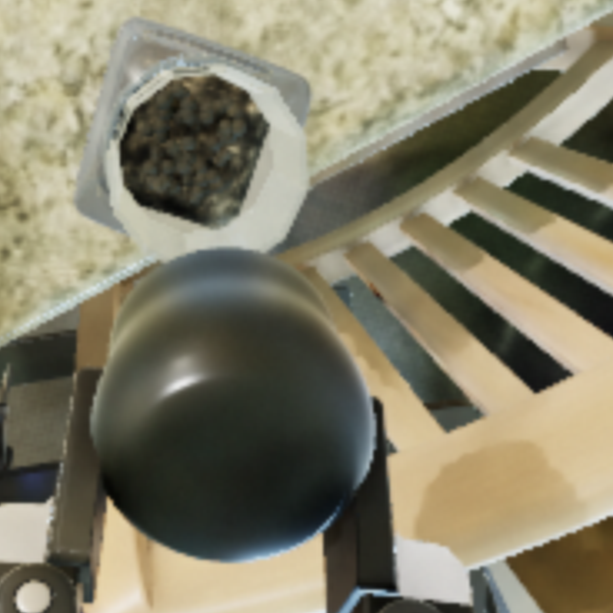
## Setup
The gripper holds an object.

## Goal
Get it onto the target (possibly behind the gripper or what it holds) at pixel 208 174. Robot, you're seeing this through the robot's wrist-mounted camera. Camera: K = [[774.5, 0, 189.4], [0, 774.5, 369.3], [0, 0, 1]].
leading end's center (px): [222, 352]
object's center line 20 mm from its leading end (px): [228, 406]
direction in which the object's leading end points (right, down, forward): [-0.02, -0.51, 0.86]
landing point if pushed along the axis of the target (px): [219, 341]
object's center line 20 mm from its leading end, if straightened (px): [233, 390]
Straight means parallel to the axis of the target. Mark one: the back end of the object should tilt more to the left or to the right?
right
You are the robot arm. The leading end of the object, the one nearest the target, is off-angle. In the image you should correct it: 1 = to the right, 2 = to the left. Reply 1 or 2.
2
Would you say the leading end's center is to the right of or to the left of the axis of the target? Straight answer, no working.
right
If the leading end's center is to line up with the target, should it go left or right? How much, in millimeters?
left, 3 mm
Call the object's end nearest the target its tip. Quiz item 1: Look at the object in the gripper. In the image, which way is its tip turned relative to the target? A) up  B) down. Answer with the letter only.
A
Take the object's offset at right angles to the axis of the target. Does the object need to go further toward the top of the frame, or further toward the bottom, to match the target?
Further toward the top
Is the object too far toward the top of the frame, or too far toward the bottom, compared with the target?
Too far toward the bottom
